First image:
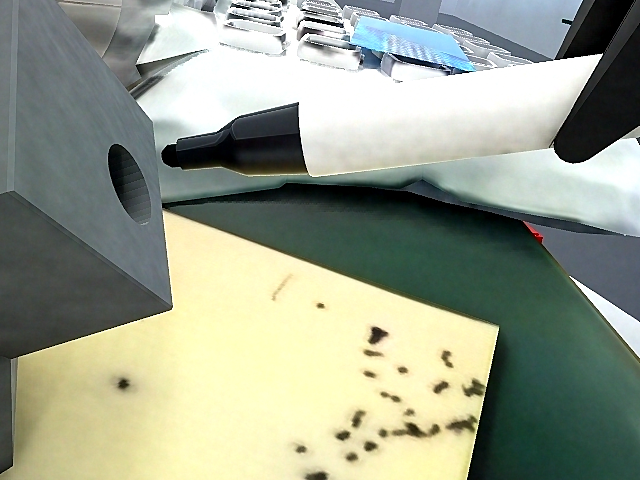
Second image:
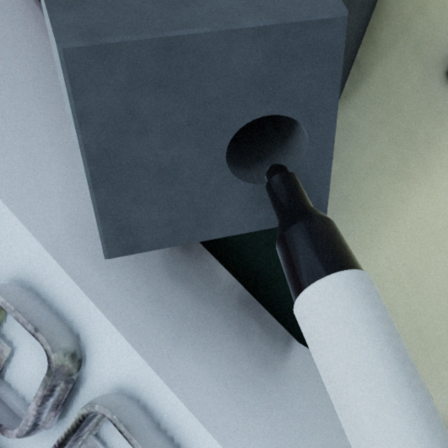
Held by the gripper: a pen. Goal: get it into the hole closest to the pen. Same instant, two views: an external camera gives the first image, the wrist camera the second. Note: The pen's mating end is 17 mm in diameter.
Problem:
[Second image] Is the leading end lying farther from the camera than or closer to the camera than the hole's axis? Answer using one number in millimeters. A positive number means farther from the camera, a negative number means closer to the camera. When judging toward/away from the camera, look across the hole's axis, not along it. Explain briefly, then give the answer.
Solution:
The second image: leading end at x=273, y=166, hole at x=267, y=150
The first image: leading end at x=161, y=157, hole at x=130, y=184
Let g be the gap along the axis, d the offset away from the second image's camera, and s the offset to the right in the second image
s ≈ -0.3 mm
In the second image it looks 3.3 mm out along the axis: 0.69 g + 0.73 d = 3.3
In the first image it looks 8.4 mm out along the axis: 0.93 g - 0.12 d + 0.34 s = 8.4
Solving: g = 8.7 mm, d = -3.7 mm
=> -3.7

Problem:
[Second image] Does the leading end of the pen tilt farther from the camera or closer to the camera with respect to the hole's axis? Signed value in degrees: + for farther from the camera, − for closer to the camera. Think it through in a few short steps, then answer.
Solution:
If it were straight, the pen would be seen about 45° from end-on
It's seen about 55° from end-on
Its rear end leans 55 - 45 = 10° farther from the camera, so its leading end points closer to the camera
=> -10

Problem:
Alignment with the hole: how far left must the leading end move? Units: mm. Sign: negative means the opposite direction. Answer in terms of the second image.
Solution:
-0.3
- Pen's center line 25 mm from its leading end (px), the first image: x=271, y=142
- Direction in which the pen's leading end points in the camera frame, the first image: [-0.99, 0.11, 0.13]
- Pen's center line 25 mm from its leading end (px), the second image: x=317, y=262
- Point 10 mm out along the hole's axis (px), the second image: x=281, y=181
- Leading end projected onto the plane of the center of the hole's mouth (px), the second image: x=261, y=139
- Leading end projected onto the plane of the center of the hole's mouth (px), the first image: x=126, y=169
